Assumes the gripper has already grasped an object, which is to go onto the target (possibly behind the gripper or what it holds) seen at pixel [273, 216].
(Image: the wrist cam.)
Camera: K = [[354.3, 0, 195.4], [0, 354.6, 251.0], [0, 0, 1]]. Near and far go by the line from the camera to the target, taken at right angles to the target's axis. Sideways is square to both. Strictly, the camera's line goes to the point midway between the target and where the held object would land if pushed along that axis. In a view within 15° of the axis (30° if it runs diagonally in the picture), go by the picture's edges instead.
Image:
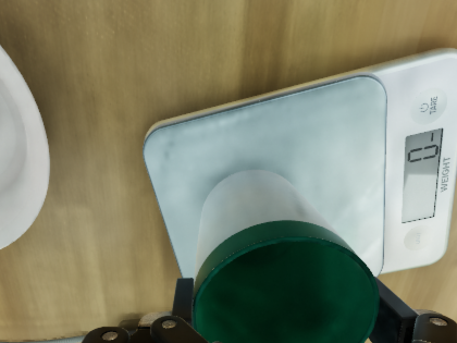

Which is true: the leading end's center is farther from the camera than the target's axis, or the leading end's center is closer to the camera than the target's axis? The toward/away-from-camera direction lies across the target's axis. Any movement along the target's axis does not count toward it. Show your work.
Leading end at (251, 217), target at (273, 216)
Gap along the axis ≈ 14.9 mm
Pushed straight on, it lands at (248, 208)
Its miss has a component of 15.8 px closer to the camera
Scale that way ≈ 1.32 px/mm
Offset = 15.8 / 1.32 = 12.0 mm
Answer: closer
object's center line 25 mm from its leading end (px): (256, 235)
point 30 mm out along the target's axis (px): (281, 236)
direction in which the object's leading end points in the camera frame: [0.00, -0.49, 0.87]
